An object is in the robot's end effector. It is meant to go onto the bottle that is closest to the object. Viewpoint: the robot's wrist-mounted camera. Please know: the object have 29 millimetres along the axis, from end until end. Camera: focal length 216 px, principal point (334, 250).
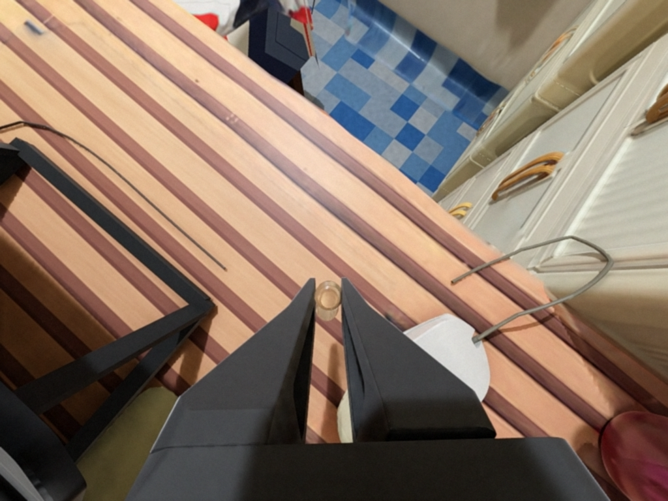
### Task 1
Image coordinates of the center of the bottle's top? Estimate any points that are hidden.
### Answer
(326, 311)
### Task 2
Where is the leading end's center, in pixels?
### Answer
(328, 293)
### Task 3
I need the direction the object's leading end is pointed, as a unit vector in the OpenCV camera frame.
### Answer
[-0.03, 0.11, 0.99]
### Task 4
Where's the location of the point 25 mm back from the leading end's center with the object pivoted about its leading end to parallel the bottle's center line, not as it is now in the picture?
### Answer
(328, 297)
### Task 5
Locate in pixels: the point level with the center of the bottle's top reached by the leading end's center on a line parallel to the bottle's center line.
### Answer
(328, 293)
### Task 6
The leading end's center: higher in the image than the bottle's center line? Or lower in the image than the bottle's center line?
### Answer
higher
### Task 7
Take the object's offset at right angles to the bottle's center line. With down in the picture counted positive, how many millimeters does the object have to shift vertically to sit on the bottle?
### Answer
9.8 mm
